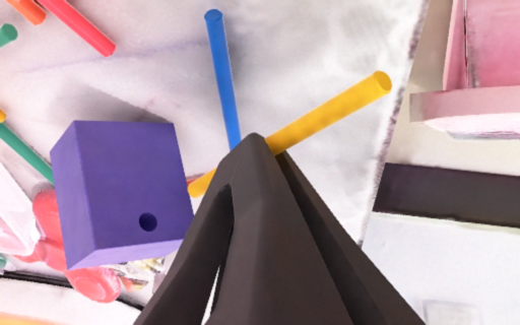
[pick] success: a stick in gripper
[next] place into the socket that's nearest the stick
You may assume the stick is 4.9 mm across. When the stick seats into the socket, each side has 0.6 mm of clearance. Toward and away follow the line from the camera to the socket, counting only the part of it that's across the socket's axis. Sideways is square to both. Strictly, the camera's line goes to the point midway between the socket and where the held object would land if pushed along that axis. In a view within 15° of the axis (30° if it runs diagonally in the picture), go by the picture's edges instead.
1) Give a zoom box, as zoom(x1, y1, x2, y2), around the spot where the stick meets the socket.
zoom(100, 130, 220, 250)
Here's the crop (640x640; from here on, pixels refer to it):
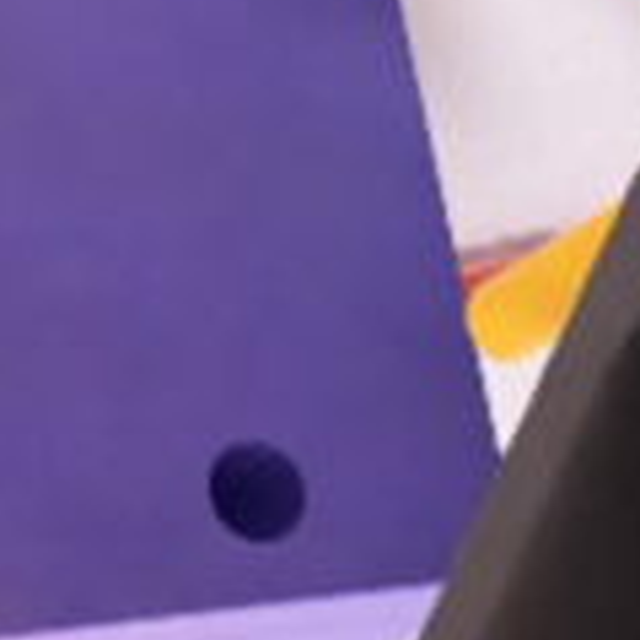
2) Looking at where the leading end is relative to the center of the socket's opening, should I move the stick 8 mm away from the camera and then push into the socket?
No. That move goes the wrong way. Swing the stick's rear end 2° up in the image and 3° away from the camera, pivoting on its leading end. Move the stick 8 mm toward the camera. Then slide it straight in.
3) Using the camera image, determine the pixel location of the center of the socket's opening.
(257, 491)
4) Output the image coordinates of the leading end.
(501, 323)
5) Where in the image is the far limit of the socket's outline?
(296, 465)
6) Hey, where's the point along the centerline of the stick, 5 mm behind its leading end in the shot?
(545, 297)
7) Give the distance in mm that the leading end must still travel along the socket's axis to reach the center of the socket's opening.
19 mm
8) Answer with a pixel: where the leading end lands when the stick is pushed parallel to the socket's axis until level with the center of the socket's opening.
(349, 427)
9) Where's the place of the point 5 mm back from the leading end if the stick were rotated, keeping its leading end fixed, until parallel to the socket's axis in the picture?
(547, 292)
